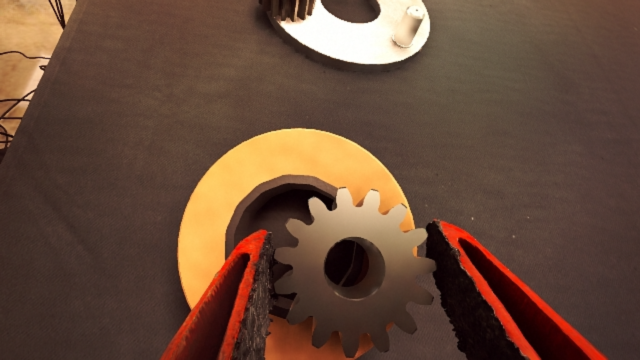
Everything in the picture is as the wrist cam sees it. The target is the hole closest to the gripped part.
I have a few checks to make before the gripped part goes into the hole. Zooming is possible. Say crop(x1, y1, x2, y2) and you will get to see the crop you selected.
crop(160, 0, 520, 360)
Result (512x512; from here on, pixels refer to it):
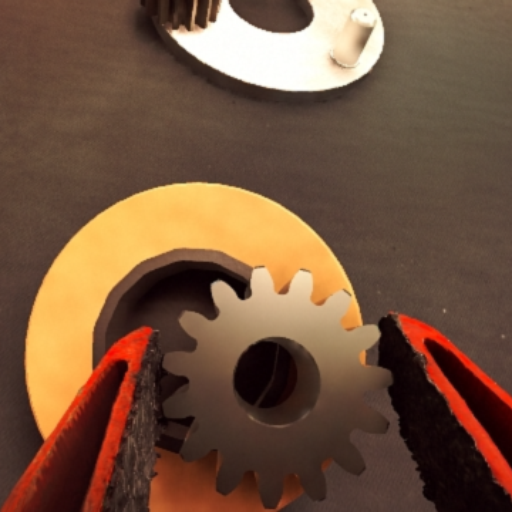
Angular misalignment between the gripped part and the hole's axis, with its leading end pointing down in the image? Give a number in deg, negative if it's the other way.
+1
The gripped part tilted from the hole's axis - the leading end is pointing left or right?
Left
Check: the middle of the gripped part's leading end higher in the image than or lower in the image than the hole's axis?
Lower
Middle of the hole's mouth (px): [190, 346]
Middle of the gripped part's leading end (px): [264, 373]
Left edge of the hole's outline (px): [103, 346]
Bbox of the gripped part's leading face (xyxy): [174, 284, 355, 471]
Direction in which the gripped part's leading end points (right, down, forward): [-0.01, 0.20, 0.98]
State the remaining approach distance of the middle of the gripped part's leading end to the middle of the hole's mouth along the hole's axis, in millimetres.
Hard to tell from nearly end-on: probably 0 to 12 mm. A side view would help.
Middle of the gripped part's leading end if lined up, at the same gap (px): [187, 347]
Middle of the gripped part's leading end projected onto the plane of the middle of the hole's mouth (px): [264, 372]
